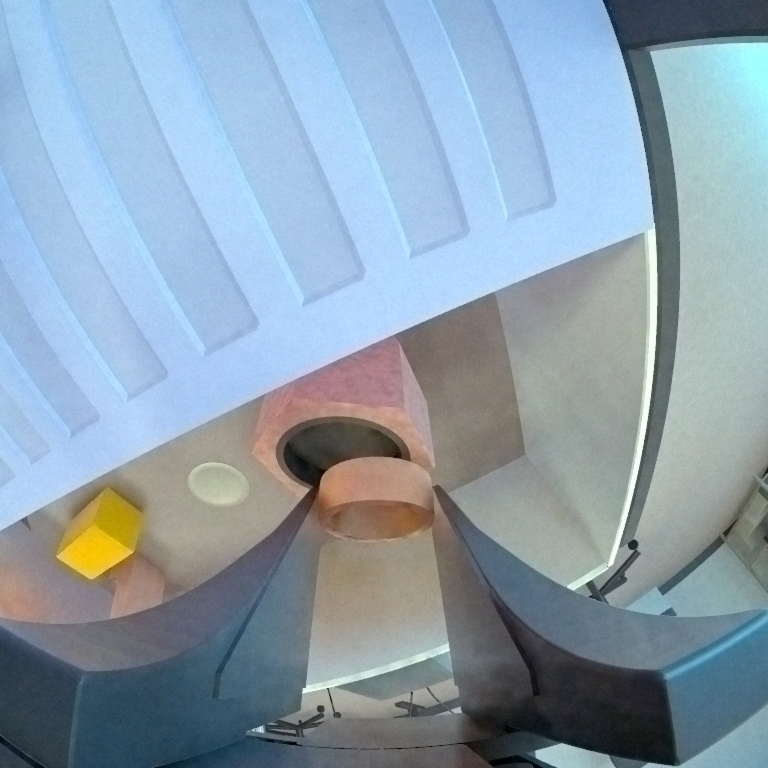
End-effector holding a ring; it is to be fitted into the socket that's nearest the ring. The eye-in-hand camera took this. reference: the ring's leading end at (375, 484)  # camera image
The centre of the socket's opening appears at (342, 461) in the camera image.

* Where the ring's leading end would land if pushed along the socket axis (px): (375, 478)
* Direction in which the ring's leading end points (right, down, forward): [-0.02, -0.73, 0.68]
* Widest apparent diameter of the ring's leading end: 110 px
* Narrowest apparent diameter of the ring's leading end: 51 px

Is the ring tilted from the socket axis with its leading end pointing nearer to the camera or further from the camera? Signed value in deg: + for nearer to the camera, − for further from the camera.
5

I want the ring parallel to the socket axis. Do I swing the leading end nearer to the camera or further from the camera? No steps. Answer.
Further
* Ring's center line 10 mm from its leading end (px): (376, 509)

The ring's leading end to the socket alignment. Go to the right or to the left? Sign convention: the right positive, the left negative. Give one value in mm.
-12.1

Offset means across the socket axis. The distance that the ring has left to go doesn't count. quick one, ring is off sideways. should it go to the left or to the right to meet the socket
to the left

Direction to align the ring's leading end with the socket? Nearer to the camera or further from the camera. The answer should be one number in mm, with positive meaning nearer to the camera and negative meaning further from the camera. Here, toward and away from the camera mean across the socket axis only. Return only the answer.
10.1

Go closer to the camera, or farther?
Closer.
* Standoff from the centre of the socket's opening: 2.7 mm
